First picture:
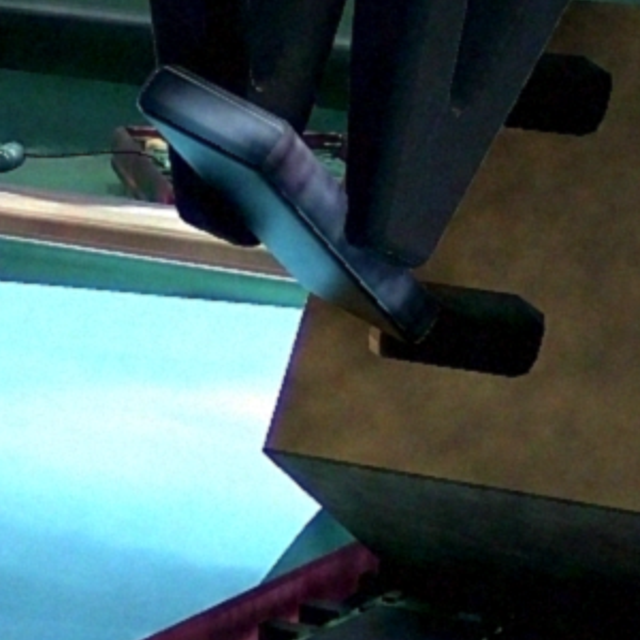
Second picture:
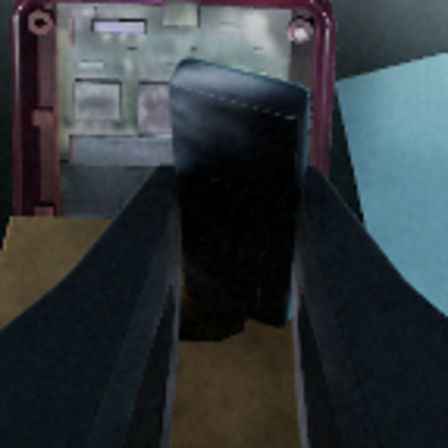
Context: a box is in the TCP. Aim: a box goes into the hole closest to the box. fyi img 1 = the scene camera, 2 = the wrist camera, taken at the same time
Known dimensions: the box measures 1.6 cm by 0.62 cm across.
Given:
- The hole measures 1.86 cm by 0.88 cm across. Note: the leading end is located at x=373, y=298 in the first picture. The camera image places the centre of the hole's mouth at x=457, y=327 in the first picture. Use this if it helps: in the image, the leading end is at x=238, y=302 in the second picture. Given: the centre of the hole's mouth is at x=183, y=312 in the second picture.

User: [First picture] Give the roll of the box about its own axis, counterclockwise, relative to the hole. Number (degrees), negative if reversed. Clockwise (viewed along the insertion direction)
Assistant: -18
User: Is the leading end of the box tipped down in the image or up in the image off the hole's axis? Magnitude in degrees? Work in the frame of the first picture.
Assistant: Up, 1°
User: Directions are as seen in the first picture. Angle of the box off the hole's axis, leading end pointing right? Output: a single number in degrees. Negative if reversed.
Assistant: -1
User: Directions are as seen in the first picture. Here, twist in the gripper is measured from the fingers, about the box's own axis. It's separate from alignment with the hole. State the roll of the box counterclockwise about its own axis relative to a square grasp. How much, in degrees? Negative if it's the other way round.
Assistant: -19
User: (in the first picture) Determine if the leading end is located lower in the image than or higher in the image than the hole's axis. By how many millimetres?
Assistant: Higher, 2.8 mm
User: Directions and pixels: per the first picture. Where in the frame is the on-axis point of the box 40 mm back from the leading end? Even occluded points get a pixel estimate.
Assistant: x=231, y=138
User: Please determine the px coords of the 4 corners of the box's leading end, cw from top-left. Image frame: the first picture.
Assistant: x=326, y=243, x=449, y=308, x=420, y=354, x=298, y=287
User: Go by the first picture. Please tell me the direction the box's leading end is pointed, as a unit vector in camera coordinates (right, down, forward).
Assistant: [0.37, 0.32, 0.87]
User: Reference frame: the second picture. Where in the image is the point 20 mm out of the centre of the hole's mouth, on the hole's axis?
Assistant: x=180, y=235
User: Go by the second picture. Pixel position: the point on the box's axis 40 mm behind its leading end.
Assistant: x=238, y=117
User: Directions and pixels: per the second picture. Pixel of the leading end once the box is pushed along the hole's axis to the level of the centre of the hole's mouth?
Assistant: x=237, y=316
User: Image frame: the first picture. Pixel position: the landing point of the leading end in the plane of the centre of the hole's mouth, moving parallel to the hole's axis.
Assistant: x=386, y=313
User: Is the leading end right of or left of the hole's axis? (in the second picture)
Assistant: Right
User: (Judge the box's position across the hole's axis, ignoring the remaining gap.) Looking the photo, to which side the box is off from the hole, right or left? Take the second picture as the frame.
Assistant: Right
